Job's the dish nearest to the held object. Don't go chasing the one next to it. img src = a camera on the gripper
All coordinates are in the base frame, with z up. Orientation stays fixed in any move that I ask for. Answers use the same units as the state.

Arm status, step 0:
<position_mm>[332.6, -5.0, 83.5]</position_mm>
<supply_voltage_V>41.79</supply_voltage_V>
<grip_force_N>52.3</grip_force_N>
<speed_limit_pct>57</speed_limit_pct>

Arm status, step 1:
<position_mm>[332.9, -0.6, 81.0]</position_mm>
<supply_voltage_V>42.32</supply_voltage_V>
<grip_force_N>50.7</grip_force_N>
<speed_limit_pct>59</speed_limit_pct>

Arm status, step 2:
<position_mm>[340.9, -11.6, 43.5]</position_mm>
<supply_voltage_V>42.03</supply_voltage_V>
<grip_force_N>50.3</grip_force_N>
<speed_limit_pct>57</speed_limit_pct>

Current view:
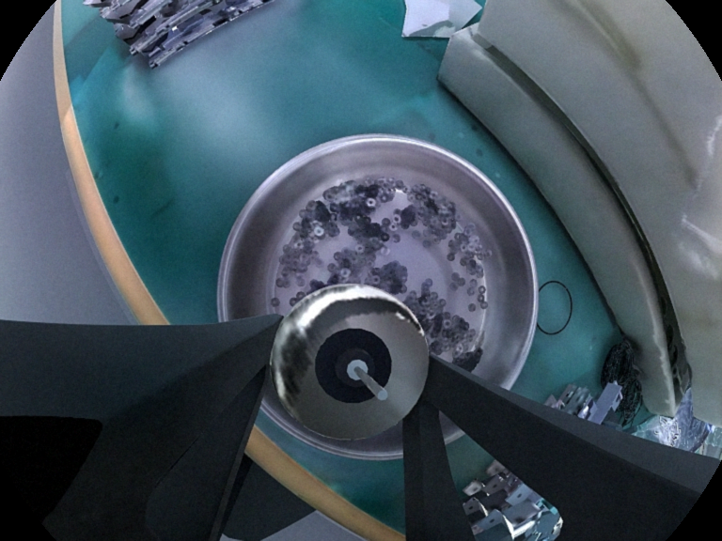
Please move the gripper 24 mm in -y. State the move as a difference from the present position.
[0.0, -24.0, 0.0]
